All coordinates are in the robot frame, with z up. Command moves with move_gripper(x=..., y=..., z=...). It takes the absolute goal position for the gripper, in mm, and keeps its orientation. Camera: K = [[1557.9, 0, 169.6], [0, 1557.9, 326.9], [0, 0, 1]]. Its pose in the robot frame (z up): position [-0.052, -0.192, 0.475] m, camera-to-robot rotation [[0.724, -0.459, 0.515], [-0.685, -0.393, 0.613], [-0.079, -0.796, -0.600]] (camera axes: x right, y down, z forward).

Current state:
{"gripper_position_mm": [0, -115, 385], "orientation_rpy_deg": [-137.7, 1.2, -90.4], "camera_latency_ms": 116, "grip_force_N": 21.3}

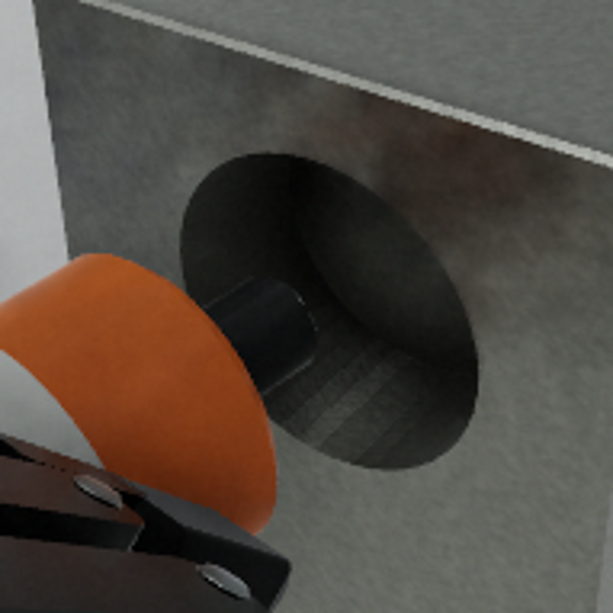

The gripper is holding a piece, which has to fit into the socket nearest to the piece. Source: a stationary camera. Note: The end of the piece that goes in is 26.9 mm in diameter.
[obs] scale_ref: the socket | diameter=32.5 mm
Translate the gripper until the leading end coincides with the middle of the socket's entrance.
move_gripper(x=5, y=-115, z=382)
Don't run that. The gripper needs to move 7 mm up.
move_gripper(x=0, y=-115, z=392)
